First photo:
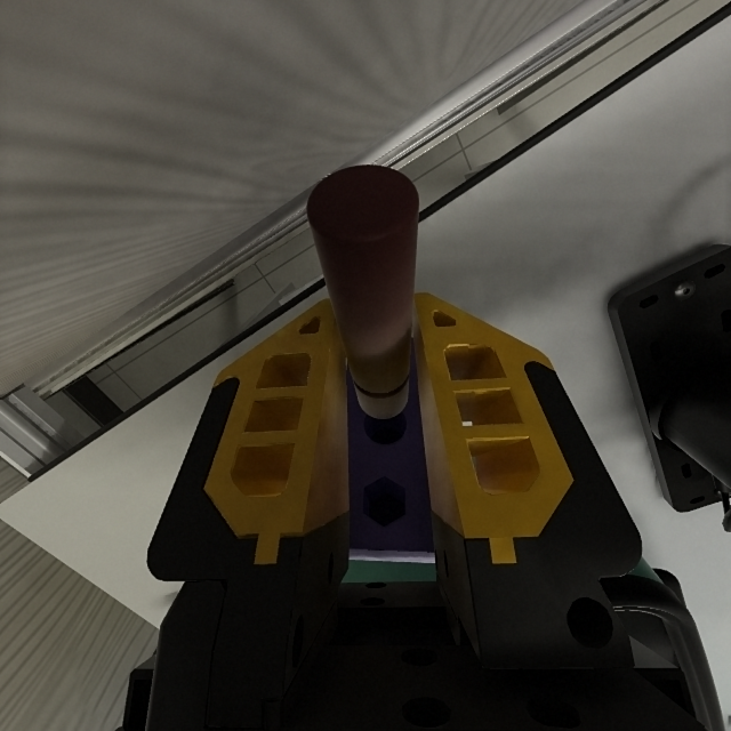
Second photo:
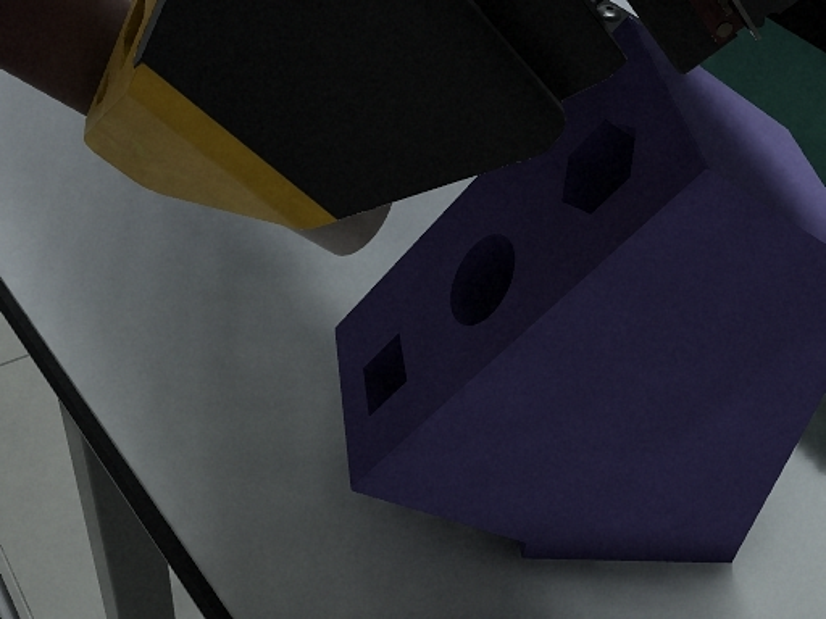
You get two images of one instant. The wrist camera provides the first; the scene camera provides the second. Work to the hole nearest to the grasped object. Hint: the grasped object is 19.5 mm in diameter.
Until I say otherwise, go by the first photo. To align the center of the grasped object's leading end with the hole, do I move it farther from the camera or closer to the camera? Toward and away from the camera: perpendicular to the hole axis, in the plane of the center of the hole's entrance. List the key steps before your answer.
The first photo: leading end at (383,396), hole at (385,423)
The second photo: leading end at (363,211), hole at (481,279)
Let g be the gap along the axis, d the offset away from the first photo's camera, and s the offset to the right in the first photo
s ≈ 0.2 mm
In the first photo it looks 10.7 mm out along the axis: 0.4 g + 0.91 d = 10.7
In the second photo it looks 25.8 mm out along the axis: 0.83 g + 0.26 d + 0.48 s = 25.8
Solving: g = 31.6 mm, d = -2.2 mm
=> Farther
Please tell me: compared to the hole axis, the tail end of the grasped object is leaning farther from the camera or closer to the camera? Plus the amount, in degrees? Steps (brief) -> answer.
If it were straight, the grasped object would be seen about 28° from end-on
It's seen about 23° from end-on
Its tail end leans 28 - 23 = 5° closer to the camera, so its leading end points farther from the camera
=> Closer, 5°
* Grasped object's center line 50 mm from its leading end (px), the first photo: (375,324)
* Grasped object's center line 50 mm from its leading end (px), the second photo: (130,72)
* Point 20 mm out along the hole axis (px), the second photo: (404,243)
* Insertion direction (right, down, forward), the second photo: [0.79, 0.34, 0.51]
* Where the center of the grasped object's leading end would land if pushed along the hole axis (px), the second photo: (488,271)
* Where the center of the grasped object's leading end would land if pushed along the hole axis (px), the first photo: (385,428)
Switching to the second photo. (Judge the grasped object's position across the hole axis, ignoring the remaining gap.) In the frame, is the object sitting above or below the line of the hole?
Above
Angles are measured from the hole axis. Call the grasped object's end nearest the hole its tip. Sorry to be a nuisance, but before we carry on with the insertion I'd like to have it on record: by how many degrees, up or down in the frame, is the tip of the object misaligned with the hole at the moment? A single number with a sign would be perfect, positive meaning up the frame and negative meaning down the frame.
-5°
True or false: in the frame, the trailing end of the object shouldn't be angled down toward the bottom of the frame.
False
